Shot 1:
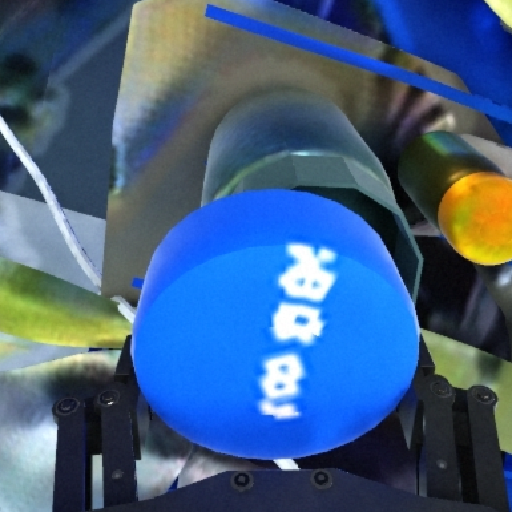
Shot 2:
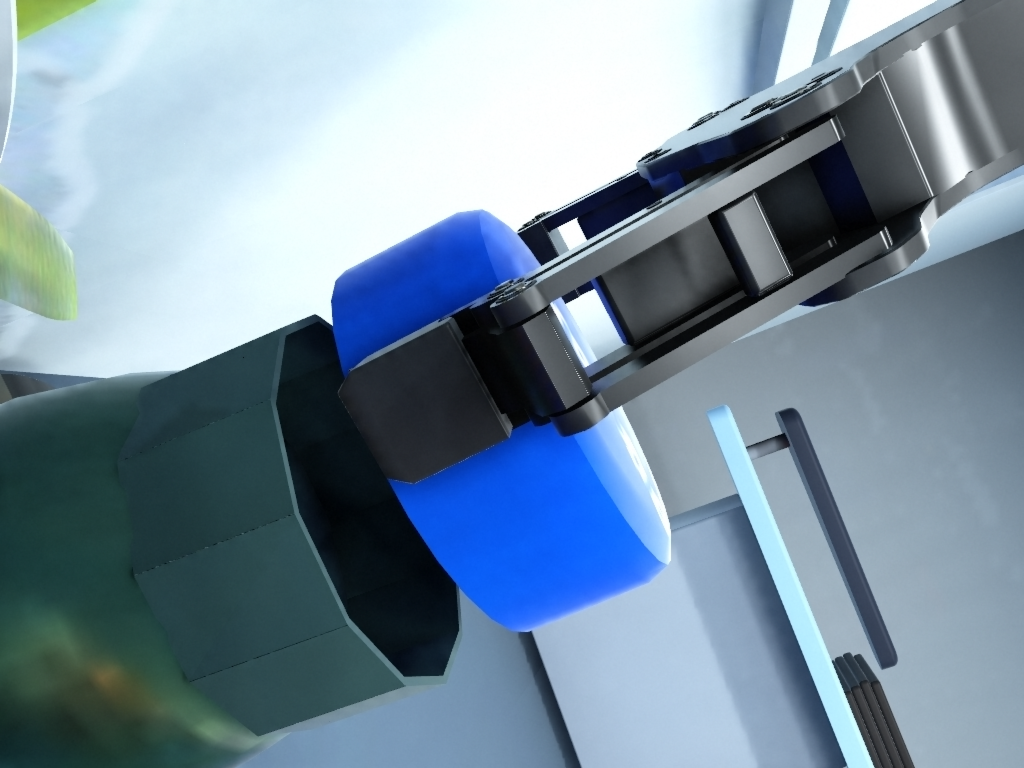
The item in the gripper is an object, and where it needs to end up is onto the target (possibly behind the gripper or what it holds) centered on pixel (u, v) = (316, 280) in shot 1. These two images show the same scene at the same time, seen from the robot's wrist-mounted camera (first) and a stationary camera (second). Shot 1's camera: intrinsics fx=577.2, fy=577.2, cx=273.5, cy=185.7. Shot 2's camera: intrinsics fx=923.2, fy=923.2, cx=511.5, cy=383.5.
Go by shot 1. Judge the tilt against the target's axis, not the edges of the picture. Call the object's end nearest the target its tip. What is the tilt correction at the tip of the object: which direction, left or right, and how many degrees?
Left, 1.8°
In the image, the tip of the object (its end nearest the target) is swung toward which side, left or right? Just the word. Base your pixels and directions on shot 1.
right
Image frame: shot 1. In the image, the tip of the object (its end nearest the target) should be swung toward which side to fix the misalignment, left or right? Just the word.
left
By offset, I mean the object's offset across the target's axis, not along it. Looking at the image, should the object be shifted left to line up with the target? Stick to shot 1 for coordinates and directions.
No
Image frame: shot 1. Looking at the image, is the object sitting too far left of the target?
Yes
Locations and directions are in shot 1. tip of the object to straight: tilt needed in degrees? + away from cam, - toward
+5.3°
